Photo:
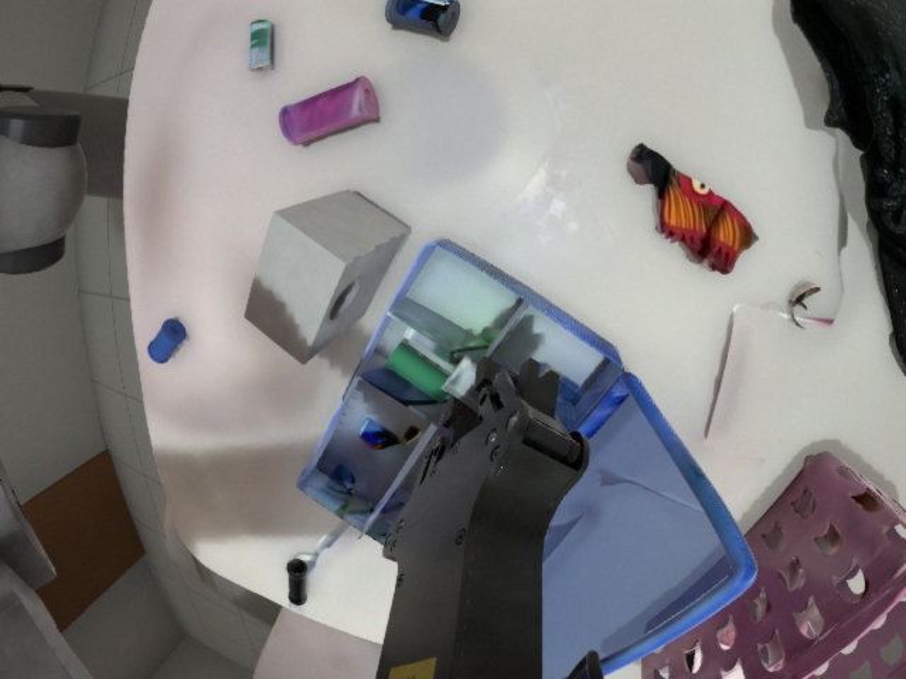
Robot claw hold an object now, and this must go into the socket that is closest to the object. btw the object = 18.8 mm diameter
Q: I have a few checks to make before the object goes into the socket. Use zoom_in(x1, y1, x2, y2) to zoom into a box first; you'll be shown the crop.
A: zoom_in(250, 240, 470, 460)
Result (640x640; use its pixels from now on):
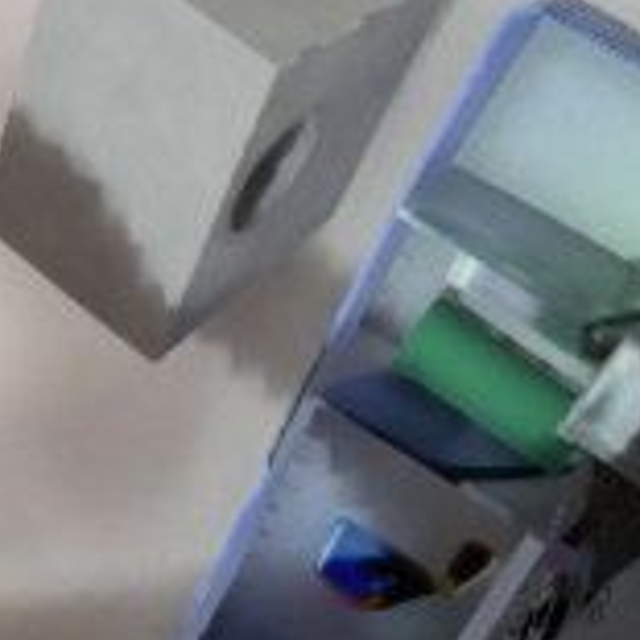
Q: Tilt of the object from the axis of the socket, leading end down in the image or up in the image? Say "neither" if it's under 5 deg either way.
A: neither
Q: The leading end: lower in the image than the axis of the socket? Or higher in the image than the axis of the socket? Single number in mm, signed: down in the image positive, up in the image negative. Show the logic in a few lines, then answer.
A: Leading end at [592, 382], socket at [275, 173]
Gap along the axis ≈ 61.5 mm
Pushed straight in, it lands at [278, 155]
Its miss has a component of 16.3 px up in the image
Scale that way ≈ 6.2 px/mm
Offset = 16.3 / 6.2 = 2.6 mm
Answer: -2.6
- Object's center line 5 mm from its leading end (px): [618, 401]
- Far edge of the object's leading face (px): [590, 381]
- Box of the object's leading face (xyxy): [556, 333, 628, 432]
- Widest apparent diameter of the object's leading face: 122 px
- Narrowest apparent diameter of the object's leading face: 5 px
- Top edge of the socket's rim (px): [318, 115]
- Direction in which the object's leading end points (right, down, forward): [-0.81, -0.59, 0.01]
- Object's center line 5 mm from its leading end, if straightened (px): [618, 401]
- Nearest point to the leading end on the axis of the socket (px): [581, 395]
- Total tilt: 1 deg
